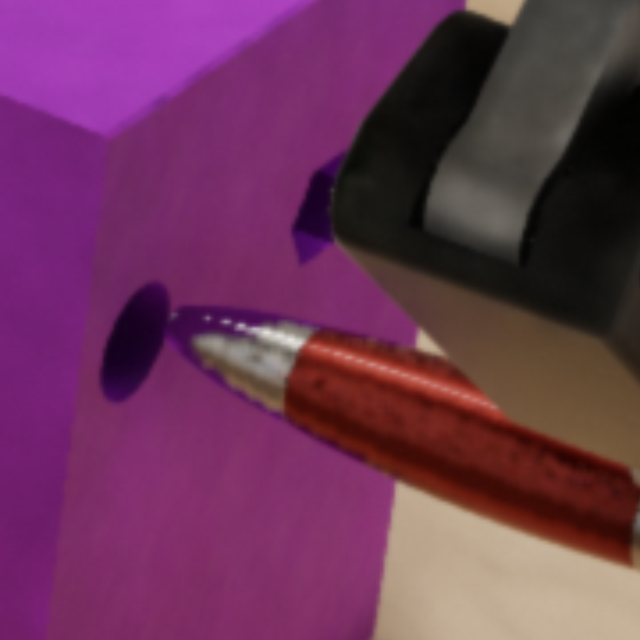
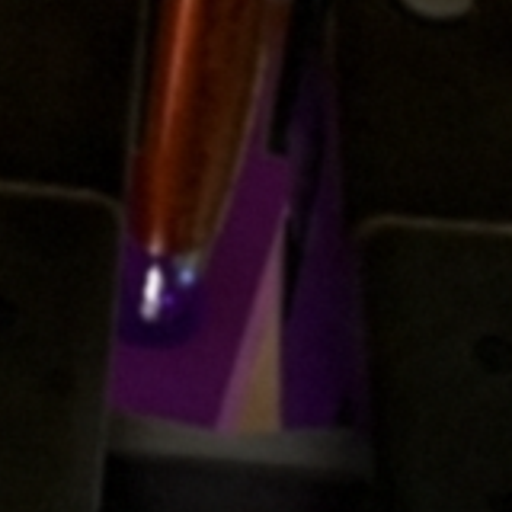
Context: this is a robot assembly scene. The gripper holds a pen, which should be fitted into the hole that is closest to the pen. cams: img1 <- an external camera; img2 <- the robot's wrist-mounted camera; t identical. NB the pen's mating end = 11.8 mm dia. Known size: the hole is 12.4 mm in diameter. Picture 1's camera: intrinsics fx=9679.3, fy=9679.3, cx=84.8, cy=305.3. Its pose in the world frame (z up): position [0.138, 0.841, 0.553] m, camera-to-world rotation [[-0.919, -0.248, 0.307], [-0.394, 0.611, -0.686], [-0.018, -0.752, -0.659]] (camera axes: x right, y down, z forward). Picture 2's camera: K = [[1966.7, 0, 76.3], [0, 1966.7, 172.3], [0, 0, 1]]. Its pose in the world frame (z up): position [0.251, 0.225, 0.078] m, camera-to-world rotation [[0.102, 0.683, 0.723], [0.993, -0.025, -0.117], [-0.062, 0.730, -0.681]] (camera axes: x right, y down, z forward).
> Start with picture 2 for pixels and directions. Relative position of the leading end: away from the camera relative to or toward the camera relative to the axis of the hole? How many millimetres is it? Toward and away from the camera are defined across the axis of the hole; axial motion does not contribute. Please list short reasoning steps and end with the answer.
Picture 2: leading end at (156, 311), hole at (152, 303)
Picture 1: leading end at (173, 323), hole at (135, 342)
Let g be the gap along the axis, d the offset away from picture 2's camera, and s the offset to the right in picture 2
s ≈ 0.6 mm
In picture 2 it looks -0.7 mm out along the axis: 0.63 g + 0.77 d = -0.7
In picture 1 it looks 2.7 mm out along the axis: 0.91 g + 0.27 d - 0.3 s = 2.7
Solving: g = 4.5 mm, d = -4.6 mm
Final answer: Toward, 4.6 mm
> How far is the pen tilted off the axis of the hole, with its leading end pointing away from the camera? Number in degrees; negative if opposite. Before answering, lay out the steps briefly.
If it were straight, the pen would be seen about 39° from end-on
It's seen about 38° from end-on
Its back end leans 39 - 38 = 1° toward the camera, so its leading end points away from the camera
Final answer: 1
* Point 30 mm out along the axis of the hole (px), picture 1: (404, 452)
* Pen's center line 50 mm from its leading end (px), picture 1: (630, 503)
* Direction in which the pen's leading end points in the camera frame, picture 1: [-0.84, -0.33, 0.43]
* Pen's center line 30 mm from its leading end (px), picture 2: (186, 115)
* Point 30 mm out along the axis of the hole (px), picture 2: (180, 110)
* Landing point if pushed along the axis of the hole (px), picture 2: (152, 337)
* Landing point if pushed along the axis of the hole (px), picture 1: (133, 307)
